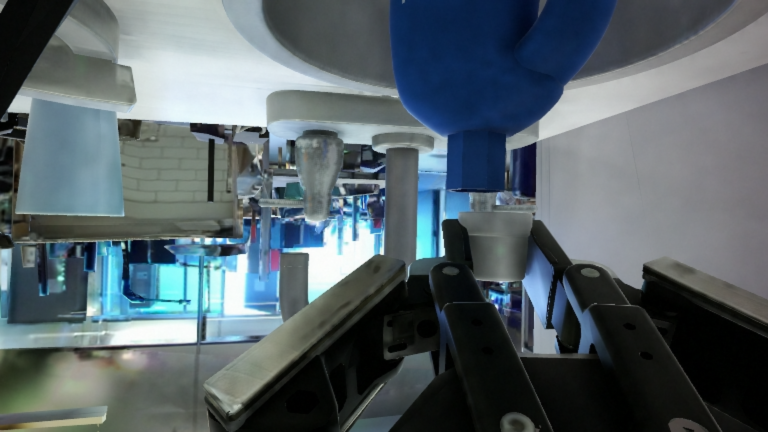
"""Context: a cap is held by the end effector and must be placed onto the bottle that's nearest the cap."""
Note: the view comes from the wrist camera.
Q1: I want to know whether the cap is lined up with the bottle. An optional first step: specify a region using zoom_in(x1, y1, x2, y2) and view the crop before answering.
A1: zoom_in(440, 150, 610, 320)
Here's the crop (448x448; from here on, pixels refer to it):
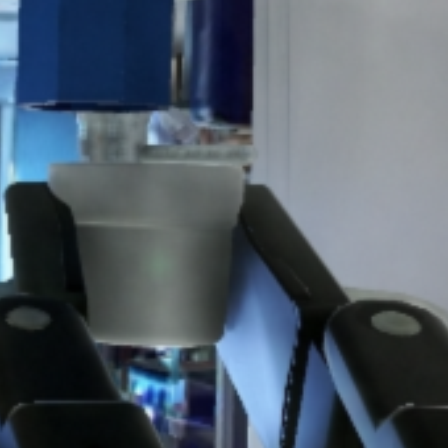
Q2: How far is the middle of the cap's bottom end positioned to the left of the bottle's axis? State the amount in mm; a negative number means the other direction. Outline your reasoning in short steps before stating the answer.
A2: Leading end at (144,165), bottle at (93,108)
Gap along the axis ≈ 6.8 mm
Pushed straight on, it lands at (145,114)
Its miss has a component of 51.4 px to the right
Scale that way ≈ 7.84 px/mm
Offset = 51.4 / 7.84 = 6.6 mm
So: -6.6
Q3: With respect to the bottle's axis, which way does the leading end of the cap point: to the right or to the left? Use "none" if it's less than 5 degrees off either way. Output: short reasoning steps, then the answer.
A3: Leading end at (144,165)
20 mm back along its center line: (140,315)
If it were straight, that would be at (141,315)
The difference has a component of 0.9 px to the left
At about 7.72 px/mm, that's 0.9 / 7.72 = 0.1 mm
Its tail end leans asin(0.1 / 20) = 0° that way
So: none
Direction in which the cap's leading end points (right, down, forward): [0.03, -1.00, 0.01]
